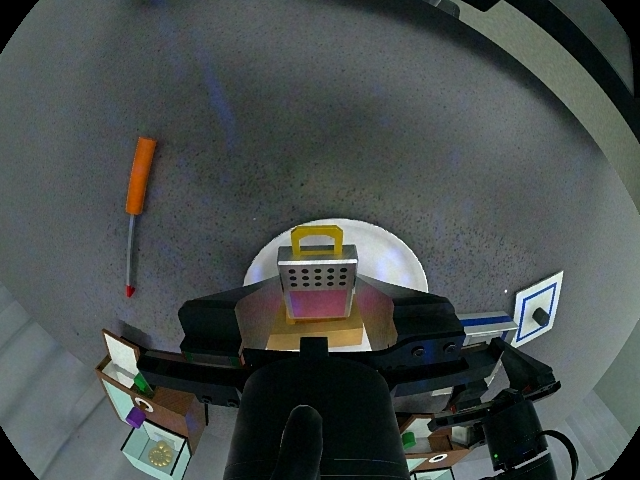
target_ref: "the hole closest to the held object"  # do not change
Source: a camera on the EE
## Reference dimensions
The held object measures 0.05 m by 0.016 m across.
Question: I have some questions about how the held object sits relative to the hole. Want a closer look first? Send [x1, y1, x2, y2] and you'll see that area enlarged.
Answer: [230, 210, 370, 350]
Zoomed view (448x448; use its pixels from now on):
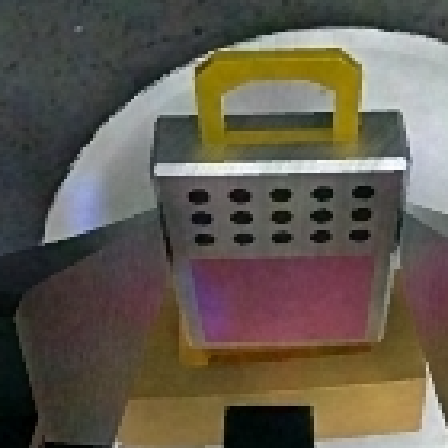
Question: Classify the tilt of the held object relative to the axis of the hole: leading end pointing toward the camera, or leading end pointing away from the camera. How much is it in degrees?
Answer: 6 degrees toward
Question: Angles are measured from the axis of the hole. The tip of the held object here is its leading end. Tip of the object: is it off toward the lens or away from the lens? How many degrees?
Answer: Toward the lens, 6°
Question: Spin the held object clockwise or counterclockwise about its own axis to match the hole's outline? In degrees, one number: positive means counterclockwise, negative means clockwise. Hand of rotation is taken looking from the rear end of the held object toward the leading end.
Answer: +1
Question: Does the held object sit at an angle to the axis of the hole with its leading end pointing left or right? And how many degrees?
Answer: 8 degrees left
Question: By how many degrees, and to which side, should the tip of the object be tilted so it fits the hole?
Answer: 8° to the right
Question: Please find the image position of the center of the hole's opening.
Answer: (275, 330)
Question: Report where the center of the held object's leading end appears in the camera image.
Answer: (284, 322)
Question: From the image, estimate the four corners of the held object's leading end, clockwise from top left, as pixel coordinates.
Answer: (189, 298), (377, 293), (383, 344), (187, 350)
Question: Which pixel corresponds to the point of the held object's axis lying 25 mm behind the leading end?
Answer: (282, 268)
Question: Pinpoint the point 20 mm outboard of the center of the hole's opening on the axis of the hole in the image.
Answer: (265, 299)
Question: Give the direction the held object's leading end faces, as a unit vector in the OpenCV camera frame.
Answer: [0.01, 0.72, 0.69]
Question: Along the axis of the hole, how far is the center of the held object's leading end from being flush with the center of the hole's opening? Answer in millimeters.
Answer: 4.9 mm
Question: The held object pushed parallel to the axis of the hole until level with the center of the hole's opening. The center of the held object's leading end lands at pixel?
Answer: (286, 329)
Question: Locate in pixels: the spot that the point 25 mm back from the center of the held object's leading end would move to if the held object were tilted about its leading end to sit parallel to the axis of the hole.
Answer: (271, 281)
